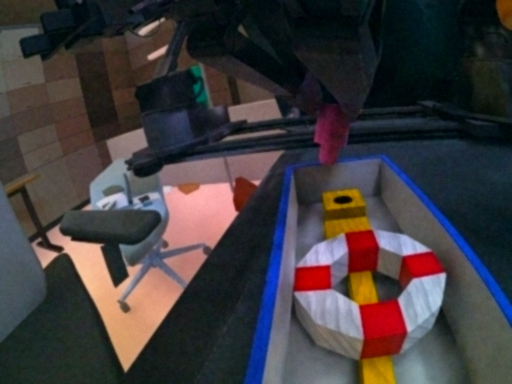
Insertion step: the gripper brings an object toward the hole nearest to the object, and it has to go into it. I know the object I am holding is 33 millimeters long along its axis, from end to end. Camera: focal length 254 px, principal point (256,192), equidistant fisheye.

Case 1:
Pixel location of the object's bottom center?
(327,163)
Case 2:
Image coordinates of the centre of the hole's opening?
(342,198)
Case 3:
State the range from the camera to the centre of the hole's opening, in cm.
14.6 cm
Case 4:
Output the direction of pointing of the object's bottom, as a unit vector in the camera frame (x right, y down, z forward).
[-0.10, 0.94, 0.31]
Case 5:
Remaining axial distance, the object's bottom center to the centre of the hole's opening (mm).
19.2 mm
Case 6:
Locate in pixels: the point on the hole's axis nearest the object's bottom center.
(340,166)
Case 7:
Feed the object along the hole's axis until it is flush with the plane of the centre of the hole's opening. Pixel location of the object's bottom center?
(329,194)
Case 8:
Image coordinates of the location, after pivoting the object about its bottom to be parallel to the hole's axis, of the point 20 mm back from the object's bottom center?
(323,128)
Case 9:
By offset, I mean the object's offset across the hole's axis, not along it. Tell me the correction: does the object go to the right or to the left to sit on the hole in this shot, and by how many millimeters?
To the right, 7.4 millimeters
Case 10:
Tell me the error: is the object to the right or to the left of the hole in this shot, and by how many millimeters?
To the left, 7.4 millimeters
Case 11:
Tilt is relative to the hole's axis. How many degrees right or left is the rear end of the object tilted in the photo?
15° right.
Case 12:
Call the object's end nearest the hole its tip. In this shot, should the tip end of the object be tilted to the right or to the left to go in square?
It should be tilted to the right.
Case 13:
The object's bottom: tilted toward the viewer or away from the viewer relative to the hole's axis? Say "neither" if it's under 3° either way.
Toward
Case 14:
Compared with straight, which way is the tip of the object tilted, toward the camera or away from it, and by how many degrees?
Toward the camera, 9°
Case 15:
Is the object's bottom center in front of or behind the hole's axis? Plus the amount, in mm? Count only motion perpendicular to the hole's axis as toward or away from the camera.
Behind, 6.8 mm
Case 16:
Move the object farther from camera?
No
